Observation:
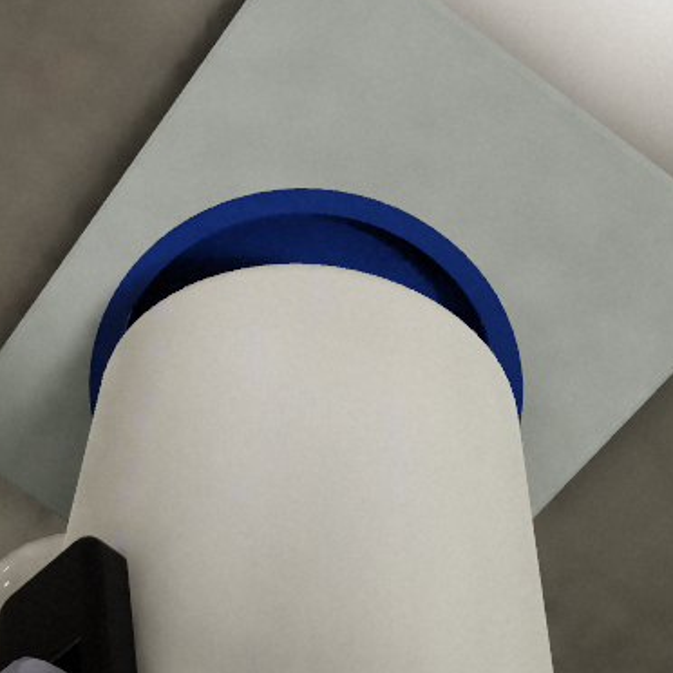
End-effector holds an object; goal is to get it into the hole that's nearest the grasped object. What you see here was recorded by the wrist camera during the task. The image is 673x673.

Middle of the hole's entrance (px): [301, 399]
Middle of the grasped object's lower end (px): [303, 412]
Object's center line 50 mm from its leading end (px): [286, 617]
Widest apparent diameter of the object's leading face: 394 px
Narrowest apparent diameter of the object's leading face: 275 px
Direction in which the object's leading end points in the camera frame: [0.15, -0.65, 0.75]
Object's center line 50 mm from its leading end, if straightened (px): [301, 531]
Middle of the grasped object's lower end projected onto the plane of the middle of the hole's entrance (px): [304, 380]

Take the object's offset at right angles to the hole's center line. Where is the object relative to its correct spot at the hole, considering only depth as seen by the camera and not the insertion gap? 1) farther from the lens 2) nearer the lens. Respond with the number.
2

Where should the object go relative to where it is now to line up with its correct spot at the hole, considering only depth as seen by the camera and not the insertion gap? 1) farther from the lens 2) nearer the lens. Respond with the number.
1

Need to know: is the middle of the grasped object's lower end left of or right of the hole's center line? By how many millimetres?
Right, 0.6 mm

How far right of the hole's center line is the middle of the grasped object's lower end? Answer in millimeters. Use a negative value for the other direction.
0.6

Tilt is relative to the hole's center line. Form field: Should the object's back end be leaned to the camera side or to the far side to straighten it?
The back end should be leaned 22° to the camera side.

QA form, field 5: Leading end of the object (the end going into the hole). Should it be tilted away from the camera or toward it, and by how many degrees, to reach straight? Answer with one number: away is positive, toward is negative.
22°
